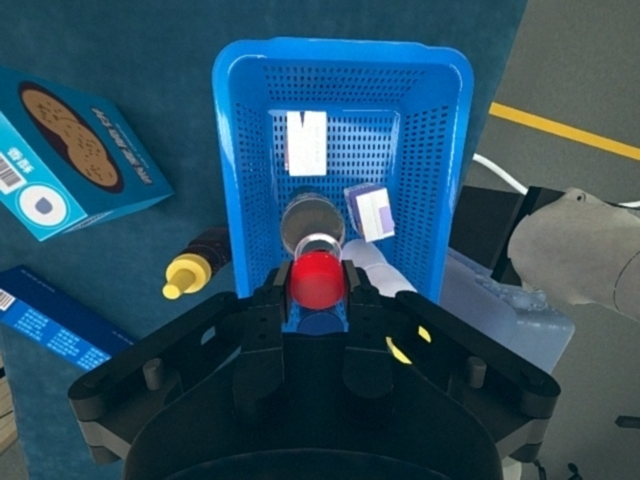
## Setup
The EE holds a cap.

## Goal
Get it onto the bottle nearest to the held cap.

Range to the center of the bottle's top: 16.0 cm
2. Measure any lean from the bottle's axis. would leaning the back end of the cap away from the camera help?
no
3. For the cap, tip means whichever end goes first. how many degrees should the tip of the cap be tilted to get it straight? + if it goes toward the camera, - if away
-14°
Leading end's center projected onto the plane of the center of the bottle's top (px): (316, 265)
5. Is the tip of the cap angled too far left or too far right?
Too far right
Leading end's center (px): (317, 272)
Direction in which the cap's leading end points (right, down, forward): [-0.01, -0.54, 0.84]
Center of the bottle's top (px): (320, 265)
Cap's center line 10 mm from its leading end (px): (317, 283)
